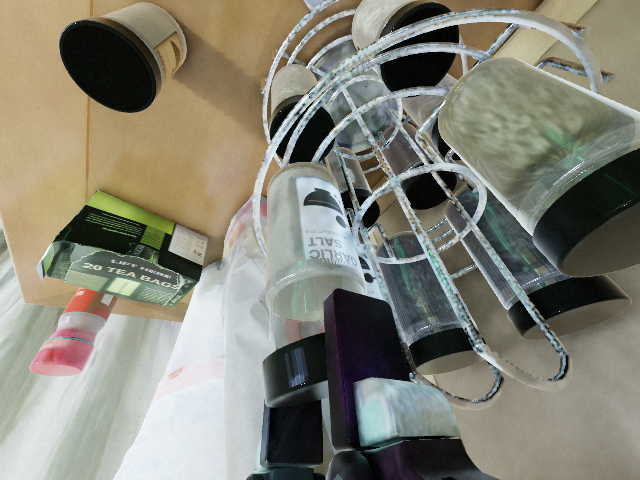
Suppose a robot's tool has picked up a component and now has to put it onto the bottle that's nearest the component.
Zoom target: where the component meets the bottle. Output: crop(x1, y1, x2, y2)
crop(270, 220, 460, 410)
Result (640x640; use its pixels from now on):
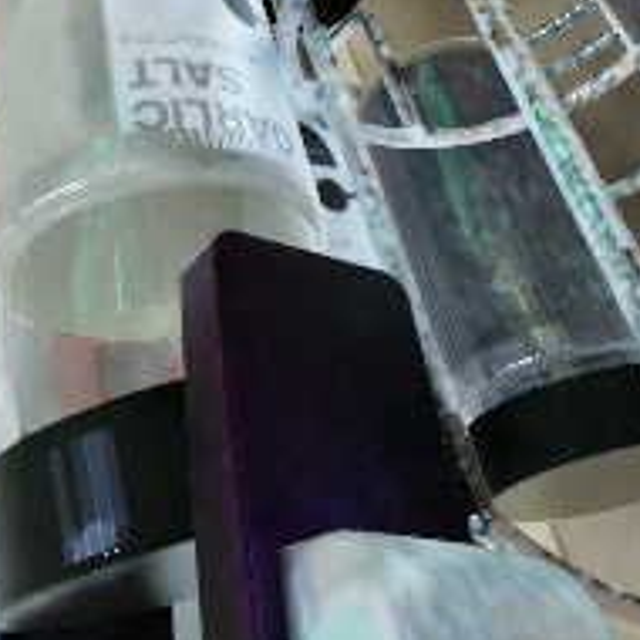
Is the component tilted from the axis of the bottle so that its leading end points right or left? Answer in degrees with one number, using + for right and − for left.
-6
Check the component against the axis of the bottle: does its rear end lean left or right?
right
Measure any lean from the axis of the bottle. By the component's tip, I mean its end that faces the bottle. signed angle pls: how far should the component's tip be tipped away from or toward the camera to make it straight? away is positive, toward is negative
+5°
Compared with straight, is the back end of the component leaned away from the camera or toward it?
Away from the camera
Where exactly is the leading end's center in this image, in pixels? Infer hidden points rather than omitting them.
(183,442)
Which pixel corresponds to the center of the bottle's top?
(159,274)
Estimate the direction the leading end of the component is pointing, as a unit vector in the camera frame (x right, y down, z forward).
[-0.23, -0.77, 0.59]
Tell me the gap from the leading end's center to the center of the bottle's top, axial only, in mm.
20
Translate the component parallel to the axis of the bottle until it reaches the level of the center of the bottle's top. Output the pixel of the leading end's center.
(161,273)
